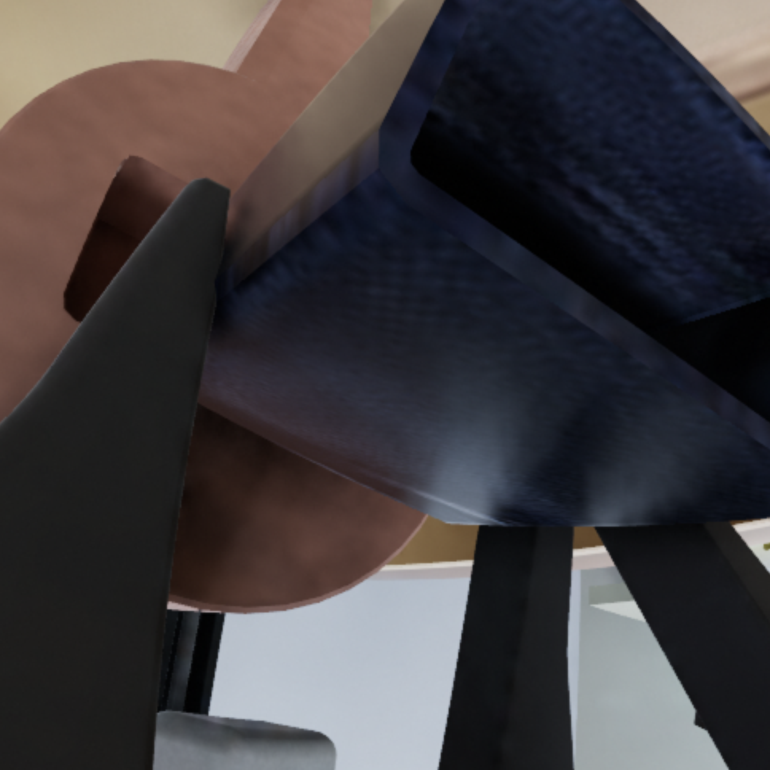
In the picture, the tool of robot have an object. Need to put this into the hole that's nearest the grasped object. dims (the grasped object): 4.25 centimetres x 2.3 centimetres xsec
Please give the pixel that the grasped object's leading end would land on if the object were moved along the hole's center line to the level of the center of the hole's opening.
[304, 389]
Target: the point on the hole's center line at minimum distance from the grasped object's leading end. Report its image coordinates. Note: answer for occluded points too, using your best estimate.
[284, 277]
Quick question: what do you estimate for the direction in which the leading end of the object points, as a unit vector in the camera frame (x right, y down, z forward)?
[-0.54, 0.32, 0.78]
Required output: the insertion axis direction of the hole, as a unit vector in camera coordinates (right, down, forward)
[-0.67, 0.43, 0.61]
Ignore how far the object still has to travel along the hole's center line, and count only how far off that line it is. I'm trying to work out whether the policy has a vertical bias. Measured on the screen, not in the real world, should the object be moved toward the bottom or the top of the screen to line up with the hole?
Top
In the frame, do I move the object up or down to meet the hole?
up
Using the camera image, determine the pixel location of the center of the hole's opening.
[248, 303]
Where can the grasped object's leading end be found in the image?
[344, 371]
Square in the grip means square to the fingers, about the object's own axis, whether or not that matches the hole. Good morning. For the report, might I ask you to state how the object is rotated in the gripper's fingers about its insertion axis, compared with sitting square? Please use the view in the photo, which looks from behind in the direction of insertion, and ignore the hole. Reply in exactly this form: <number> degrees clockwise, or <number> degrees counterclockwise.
8 degrees clockwise
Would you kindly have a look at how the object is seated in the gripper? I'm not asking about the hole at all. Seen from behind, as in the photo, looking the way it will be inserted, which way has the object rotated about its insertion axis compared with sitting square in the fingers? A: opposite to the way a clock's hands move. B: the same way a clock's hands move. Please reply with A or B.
B
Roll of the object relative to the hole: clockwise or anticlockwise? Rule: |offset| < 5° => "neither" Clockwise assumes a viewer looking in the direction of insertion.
Clockwise
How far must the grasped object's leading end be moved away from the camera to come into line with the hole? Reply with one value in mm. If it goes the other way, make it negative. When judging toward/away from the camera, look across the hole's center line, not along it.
-1
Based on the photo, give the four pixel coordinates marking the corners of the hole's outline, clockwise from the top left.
[127, 148], [392, 295], [375, 447], [56, 311]
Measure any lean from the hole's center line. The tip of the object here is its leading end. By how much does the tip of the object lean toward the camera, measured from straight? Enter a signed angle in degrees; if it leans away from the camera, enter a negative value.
-14°
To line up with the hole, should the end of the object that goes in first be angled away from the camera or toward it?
toward
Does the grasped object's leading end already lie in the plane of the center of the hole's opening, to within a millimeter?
No
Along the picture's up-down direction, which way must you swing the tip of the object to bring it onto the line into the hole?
Downward
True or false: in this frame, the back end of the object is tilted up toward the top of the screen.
False
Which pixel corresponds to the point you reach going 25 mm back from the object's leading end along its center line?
[472, 326]
